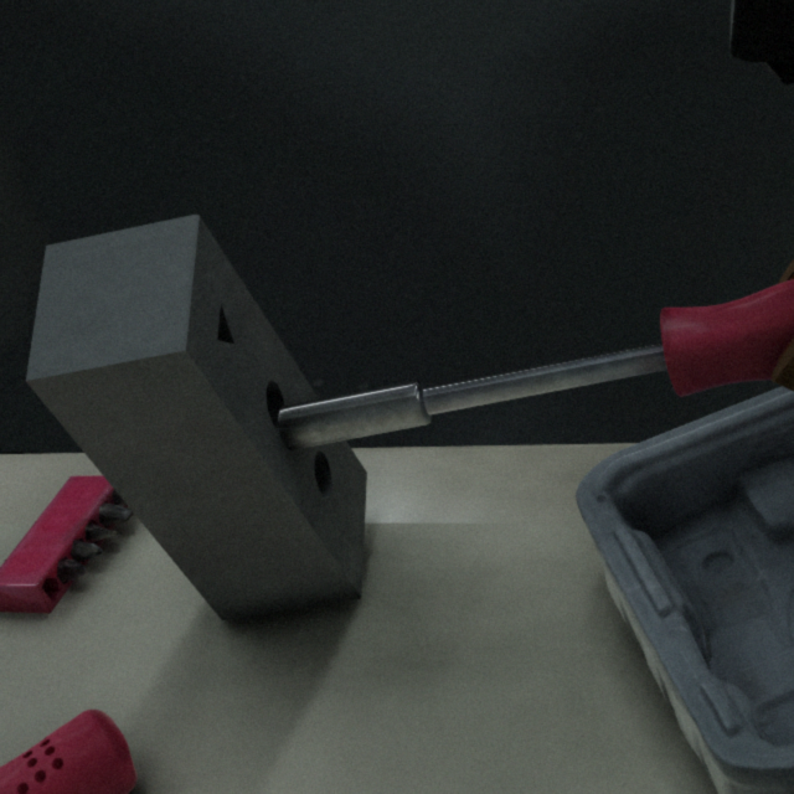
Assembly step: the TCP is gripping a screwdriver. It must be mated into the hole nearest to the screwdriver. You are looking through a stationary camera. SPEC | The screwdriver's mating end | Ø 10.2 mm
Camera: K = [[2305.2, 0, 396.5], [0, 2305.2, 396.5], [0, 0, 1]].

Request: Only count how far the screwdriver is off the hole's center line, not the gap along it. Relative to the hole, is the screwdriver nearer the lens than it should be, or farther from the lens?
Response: Farther
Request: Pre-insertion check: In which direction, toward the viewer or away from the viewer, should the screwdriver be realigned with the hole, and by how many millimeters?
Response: Toward the viewer, 3.1 mm
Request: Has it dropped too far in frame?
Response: Yes
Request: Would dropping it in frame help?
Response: No
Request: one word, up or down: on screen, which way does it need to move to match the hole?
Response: up
